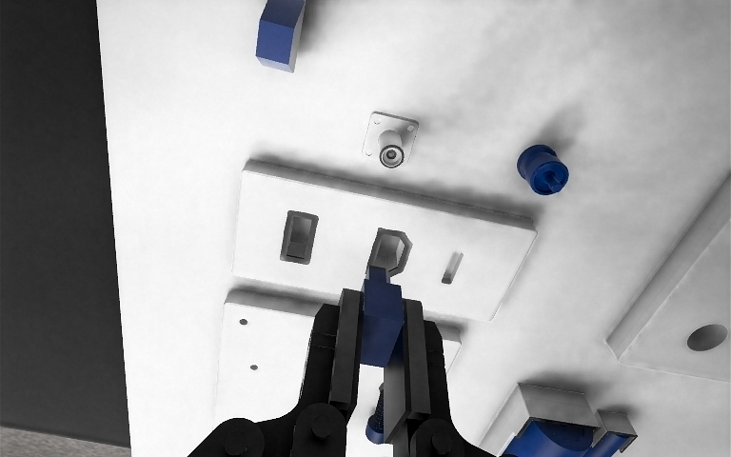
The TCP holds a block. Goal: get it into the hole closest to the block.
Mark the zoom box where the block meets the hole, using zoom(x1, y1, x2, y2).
zoom(270, 150, 460, 340)
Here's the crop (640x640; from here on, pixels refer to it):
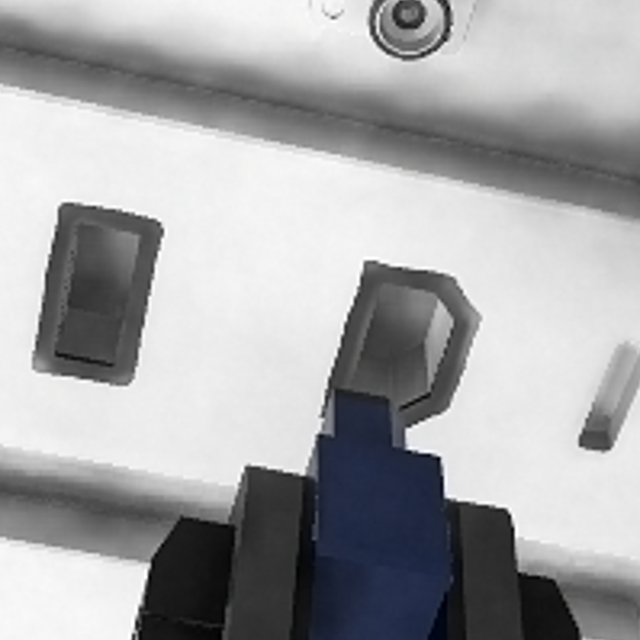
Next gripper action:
Move the block 6 mm to the right and 6 mm away from the viewer. Then guide it straight in.
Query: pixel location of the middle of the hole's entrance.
(402, 353)
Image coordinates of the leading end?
(352, 455)
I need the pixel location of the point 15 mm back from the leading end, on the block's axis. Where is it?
(354, 558)
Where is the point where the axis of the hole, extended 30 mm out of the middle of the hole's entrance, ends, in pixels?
(415, 522)
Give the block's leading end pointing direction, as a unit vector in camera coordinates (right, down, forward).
[0.01, -0.55, 0.84]
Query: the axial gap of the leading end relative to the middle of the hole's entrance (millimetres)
26 mm
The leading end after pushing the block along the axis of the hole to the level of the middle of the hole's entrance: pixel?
(348, 311)
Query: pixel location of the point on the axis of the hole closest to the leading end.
(414, 500)
